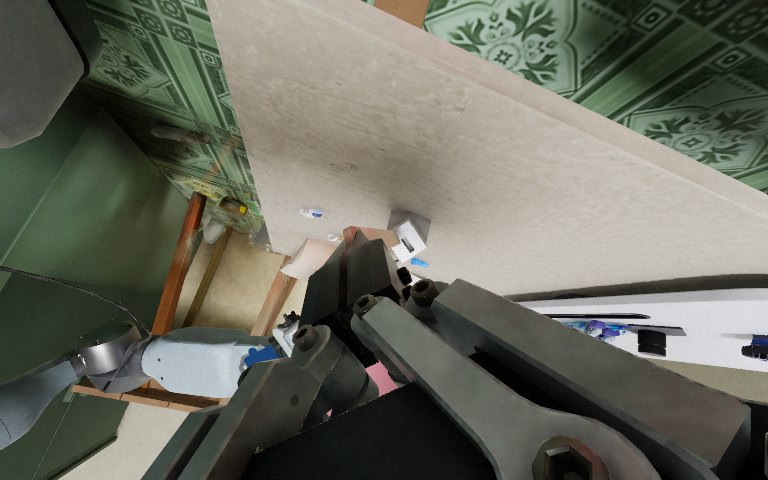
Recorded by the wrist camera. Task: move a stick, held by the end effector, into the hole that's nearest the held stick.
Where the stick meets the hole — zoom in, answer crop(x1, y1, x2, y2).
crop(350, 200, 450, 300)
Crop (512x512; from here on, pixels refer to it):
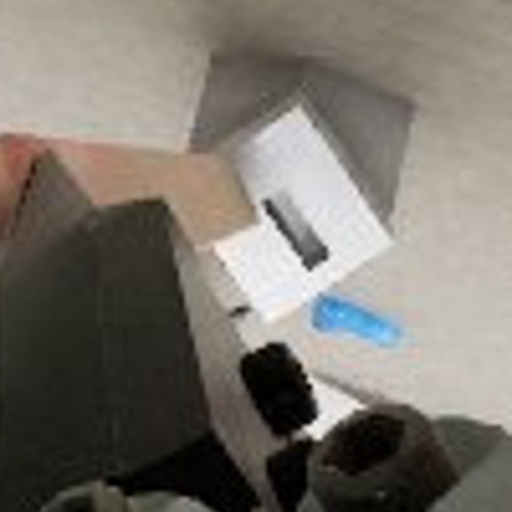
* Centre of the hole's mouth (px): (296, 230)
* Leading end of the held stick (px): (238, 193)
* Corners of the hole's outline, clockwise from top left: (259, 203), (284, 186), (333, 256), (308, 272)
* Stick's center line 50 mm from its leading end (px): (209, 197)
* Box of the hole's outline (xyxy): [259, 186, 333, 272]
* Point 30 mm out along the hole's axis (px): (293, 266)
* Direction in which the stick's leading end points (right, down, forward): [0.13, -0.02, 0.99]
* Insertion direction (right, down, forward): [0.09, -0.19, 0.98]
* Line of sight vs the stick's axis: 5°
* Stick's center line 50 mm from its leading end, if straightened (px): (221, 252)
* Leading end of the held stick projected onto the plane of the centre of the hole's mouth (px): (239, 191)

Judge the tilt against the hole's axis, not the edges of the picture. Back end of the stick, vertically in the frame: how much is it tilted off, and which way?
10°, up

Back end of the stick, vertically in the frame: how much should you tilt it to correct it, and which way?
10°, down

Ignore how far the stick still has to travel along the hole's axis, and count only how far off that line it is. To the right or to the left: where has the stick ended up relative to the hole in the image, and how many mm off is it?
To the left, 11 mm

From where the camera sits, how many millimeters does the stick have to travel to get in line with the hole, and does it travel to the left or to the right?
11 mm, to the right

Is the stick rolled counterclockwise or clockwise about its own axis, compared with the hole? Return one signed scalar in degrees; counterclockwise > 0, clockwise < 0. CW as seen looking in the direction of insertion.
-7

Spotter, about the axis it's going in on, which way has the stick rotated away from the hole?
Clockwise

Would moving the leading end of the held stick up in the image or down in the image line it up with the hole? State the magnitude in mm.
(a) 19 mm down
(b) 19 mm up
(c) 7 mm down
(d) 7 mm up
c

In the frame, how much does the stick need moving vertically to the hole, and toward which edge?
7 mm, toward the bottom edge
